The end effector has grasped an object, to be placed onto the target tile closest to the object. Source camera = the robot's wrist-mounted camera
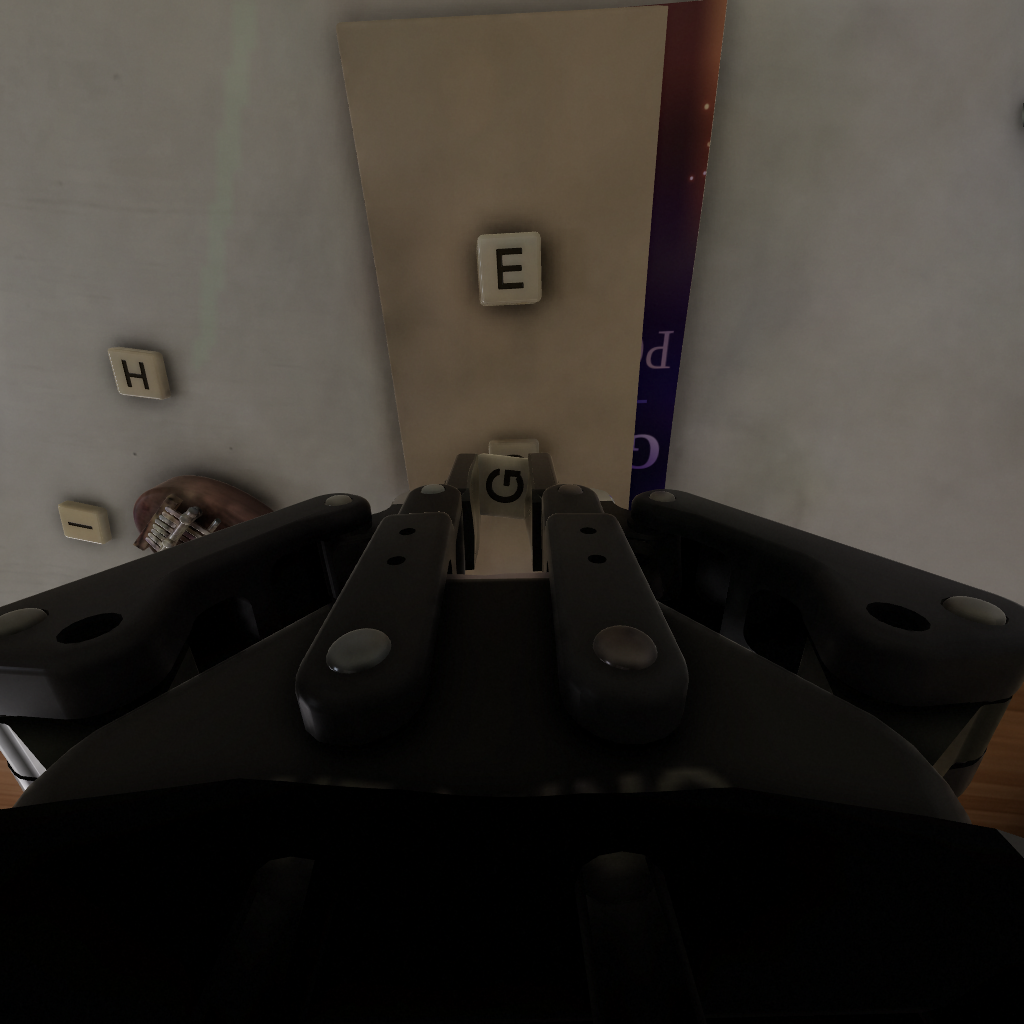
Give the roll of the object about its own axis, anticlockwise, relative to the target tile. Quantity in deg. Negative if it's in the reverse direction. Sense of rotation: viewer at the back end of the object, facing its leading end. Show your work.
Across its leading end, its midline runs from (475, 482) to (534, 489)
Matched to the target tile, that would run from (475, 487) to (535, 485)
So it's rolled about 8° clockwise
So: -8
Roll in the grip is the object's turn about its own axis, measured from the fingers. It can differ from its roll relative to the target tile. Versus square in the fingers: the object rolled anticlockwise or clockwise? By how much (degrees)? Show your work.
Across its leading end, its midline runs from (475, 482) to (534, 489)
Square in the fingers, that would run from (475, 486) to (535, 485)
So it's rolled about 8° clockwise
So: clockwise, 8 degrees
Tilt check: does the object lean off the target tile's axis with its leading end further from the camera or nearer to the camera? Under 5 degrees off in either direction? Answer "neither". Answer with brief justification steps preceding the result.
Leading end at (505, 486)
10 mm back along its center line: (504, 488)
If it were straight, that would be at (504, 499)
The difference has a component of 9.7 px nearer to the camera
At about 3.01 px/mm, that's 9.7 / 3.01 = 3.2 mm
Its back end leans asin(3.2 / 10) = 19° that way, so its leading end points further from the camera
So: further
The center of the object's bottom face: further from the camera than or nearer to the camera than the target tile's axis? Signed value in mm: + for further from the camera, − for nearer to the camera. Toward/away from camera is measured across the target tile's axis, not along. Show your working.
Leading end at (505, 486), target tile at (514, 466)
Gap along the axis ≈ 29.8 mm
Pushed straight on, it lands at (507, 454)
Its miss has a component of 11.2 px nearer to the camera
Scale that way ≈ 2.46 px/mm
Offset = 11.2 / 2.46 = 4.6 mm
So: -4.6
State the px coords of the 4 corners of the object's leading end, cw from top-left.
(478, 452), (538, 459), (531, 518), (472, 512)
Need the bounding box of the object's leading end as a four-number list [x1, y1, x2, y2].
[472, 452, 538, 518]
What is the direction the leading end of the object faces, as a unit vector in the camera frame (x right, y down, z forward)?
[0.00, -0.14, 0.99]
